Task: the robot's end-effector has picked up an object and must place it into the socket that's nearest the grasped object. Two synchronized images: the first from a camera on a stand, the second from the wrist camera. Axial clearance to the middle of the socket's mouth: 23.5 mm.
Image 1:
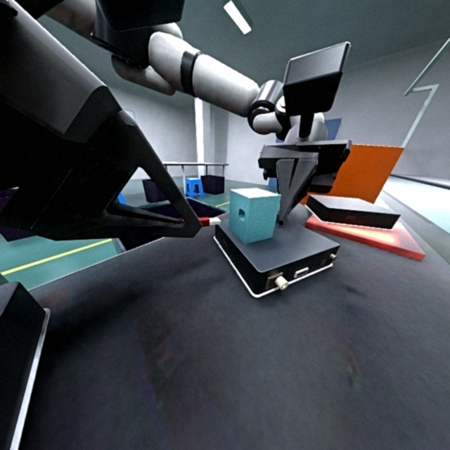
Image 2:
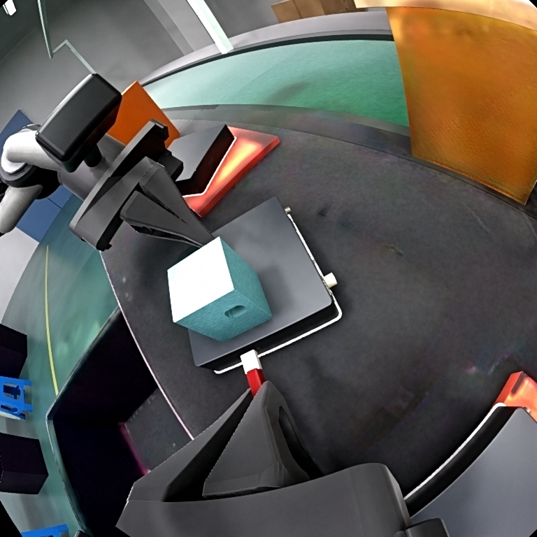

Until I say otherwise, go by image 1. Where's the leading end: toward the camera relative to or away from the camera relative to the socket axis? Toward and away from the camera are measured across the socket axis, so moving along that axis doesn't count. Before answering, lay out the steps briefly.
Image 1: leading end at [218, 220], socket at [241, 214]
Image 2: leading end at [248, 353], socket at [236, 311]
Let g be the gap along the axis, d the offset away from image 1's camera, and s the offset downward in image 1
s ≈ 2.6 mm
In image 1 it looks 21.8 mm out along the axis: 0.86 g + 0.5 d - 0.01 s = 21.8
In image 2 it looks -0.1 mm across the axis (right is positive): -0.66 d + 0.75 s = -0.1
Solving: g = 23.6 mm, d = 3.1 mm
=> away

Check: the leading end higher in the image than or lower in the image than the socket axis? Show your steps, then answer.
Leading end at [218, 220], socket at [241, 214]
Gap along the axis ≈ 23.5 mm
Pushed straight in, it lands at [240, 217]
Its miss has a component of 2.6 px down in the image
Scale that way ≈ 1.0 px/mm
Offset = 2.6 / 1.0 = 2.6 mm
=> lower

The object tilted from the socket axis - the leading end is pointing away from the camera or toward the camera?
away
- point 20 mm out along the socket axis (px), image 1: [223, 217]
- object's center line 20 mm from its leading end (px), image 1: [198, 222]
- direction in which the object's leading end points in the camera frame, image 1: [0.90, -0.09, 0.43]
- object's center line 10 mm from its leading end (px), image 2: [253, 370]
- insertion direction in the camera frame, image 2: [-0.31, -0.76, 0.57]
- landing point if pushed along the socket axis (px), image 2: [236, 315]
